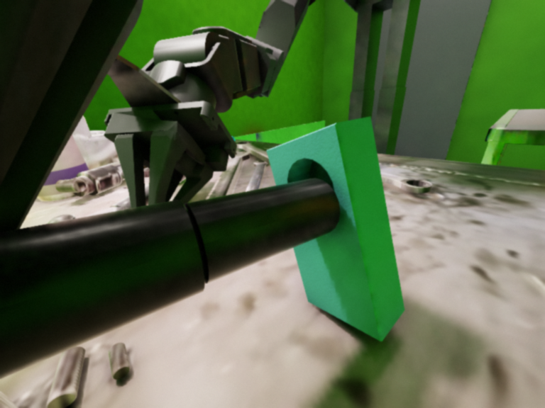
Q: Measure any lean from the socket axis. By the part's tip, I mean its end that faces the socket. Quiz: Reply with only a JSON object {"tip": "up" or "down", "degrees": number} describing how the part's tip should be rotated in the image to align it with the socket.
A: {"tip": "up", "degrees": 7.2}
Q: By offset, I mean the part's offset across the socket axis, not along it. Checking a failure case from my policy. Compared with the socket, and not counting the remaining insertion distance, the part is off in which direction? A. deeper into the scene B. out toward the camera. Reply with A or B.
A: B
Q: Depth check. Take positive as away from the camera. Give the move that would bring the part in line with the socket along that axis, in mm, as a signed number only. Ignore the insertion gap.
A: +3.0
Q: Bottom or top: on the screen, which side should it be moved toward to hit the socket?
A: top
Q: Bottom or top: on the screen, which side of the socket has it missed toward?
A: bottom
